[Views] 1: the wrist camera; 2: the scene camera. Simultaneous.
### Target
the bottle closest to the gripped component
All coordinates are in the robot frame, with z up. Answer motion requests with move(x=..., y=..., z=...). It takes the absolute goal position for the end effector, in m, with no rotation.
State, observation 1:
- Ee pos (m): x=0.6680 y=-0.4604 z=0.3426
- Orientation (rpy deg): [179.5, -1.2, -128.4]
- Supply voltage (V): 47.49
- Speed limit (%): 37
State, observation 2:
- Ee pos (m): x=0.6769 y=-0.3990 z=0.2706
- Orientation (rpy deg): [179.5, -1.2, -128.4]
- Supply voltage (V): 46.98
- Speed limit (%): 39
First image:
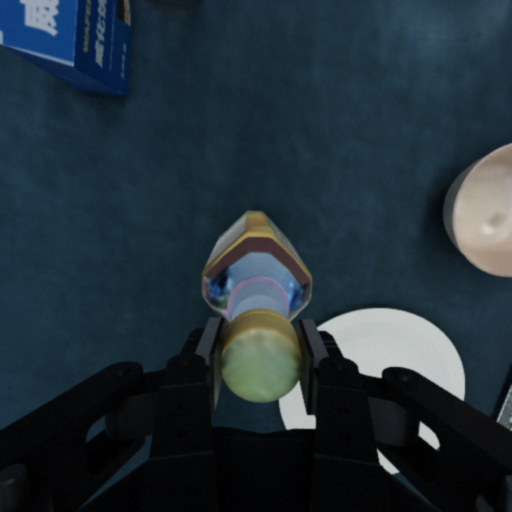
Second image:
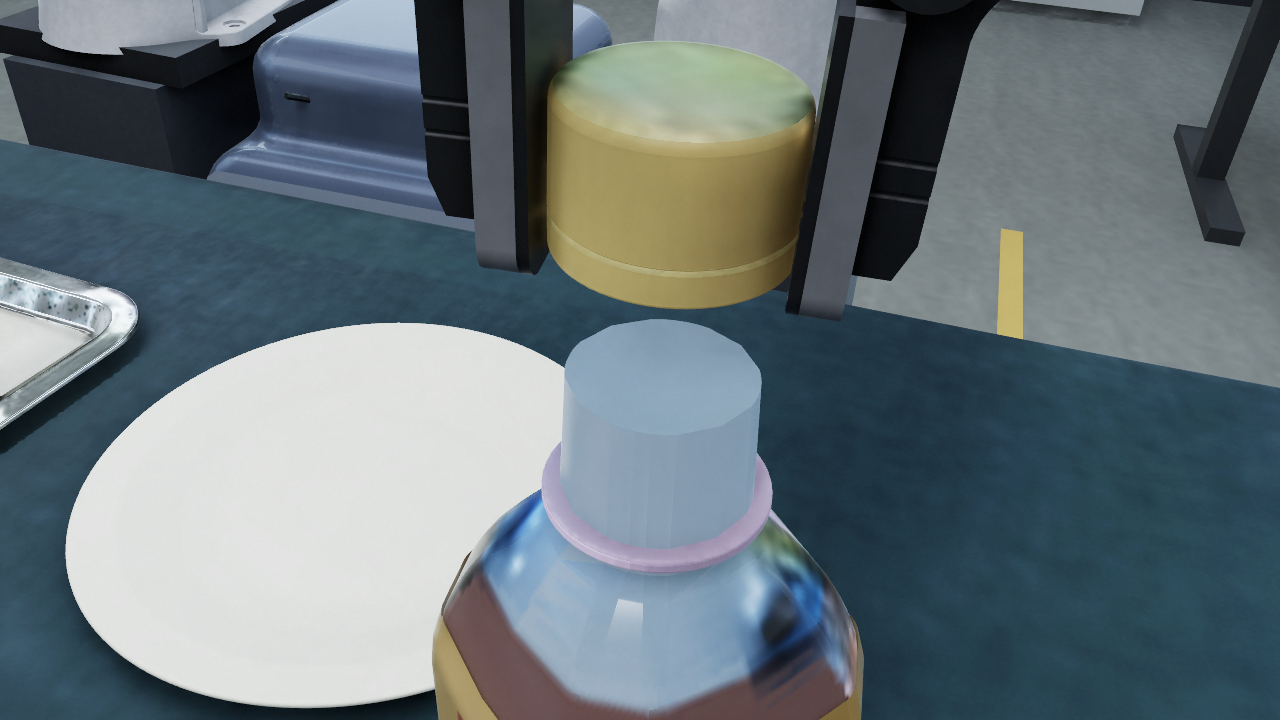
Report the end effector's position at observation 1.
x=0.6680 y=-0.4604 z=0.3426
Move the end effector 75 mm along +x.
move(x=0.7519, y=-0.3990, z=0.2706)
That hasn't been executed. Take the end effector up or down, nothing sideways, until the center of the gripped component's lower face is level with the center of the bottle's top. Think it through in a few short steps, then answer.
Now at x=0.6769 y=-0.3990 z=0.2706
Move by x=0.0000 y=0.0000 z=-0.0192
x: 0.6769 + 0.0000 = 0.6769
y: -0.3990 + 0.0000 = -0.3990
z: 0.2706 - 0.0192 = 0.2514
Answer: move(x=0.6769, y=-0.3990, z=0.2514)
